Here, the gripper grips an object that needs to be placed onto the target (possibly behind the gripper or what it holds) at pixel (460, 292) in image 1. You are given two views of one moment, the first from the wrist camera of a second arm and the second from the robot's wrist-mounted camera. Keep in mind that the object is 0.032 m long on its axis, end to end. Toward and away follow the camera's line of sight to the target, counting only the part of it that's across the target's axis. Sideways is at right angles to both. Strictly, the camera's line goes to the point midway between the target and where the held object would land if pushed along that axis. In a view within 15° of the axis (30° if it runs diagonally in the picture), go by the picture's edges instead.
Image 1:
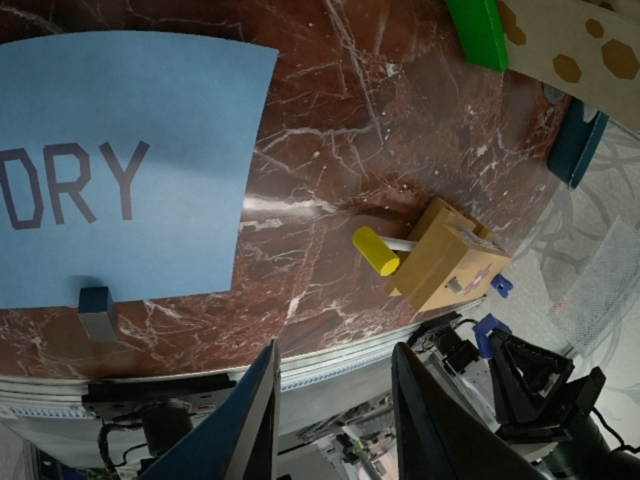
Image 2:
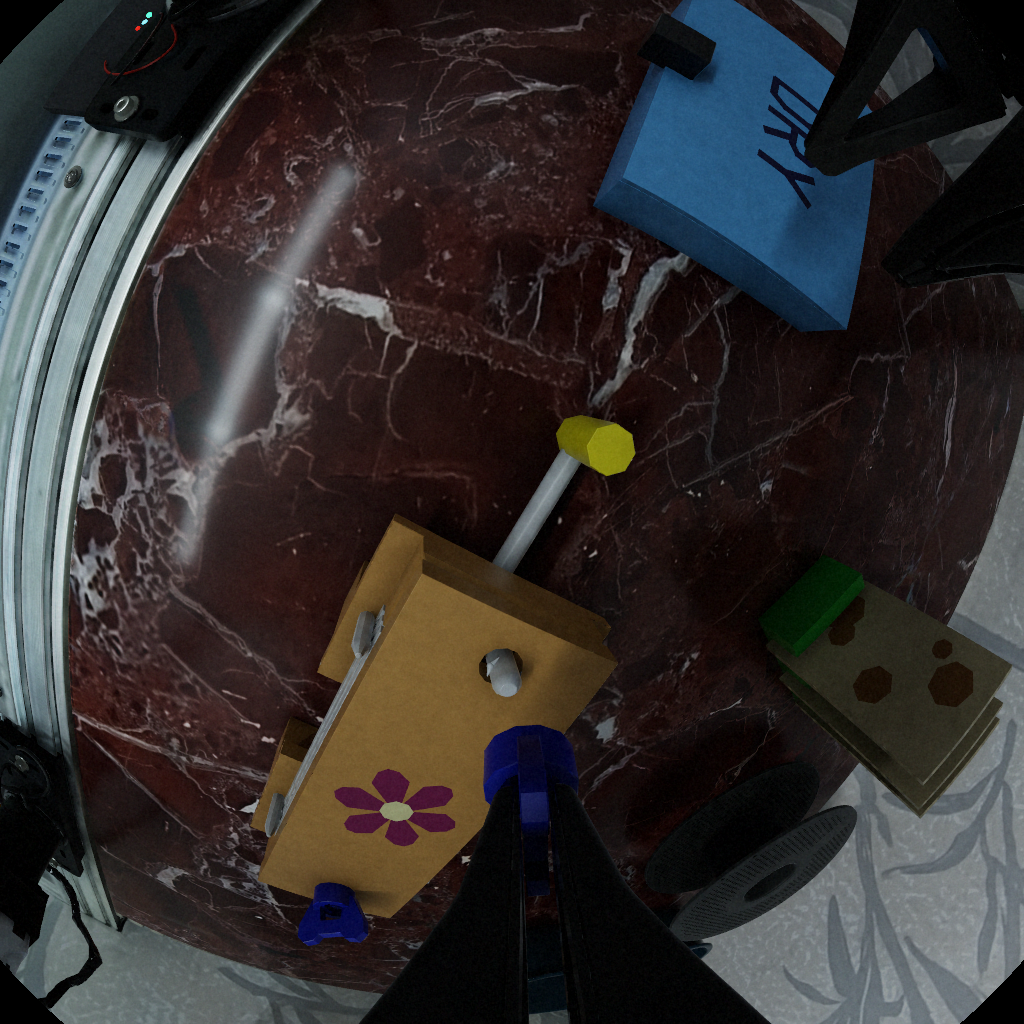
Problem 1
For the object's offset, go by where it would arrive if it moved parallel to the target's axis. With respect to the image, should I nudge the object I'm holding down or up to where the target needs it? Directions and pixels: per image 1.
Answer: up

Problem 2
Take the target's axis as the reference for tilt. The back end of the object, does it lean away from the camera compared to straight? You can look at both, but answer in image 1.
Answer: Yes

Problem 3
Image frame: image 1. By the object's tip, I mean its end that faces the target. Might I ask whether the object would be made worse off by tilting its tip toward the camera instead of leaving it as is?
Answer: Yes

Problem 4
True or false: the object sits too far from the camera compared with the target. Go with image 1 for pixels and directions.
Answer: False

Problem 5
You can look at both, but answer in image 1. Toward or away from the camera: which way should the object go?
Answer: Away from the camera

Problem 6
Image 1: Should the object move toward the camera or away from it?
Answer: away

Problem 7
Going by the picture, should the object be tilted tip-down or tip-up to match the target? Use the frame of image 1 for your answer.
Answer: tip-down

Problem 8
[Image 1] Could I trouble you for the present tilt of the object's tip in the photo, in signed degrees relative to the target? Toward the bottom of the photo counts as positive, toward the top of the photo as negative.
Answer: -5°
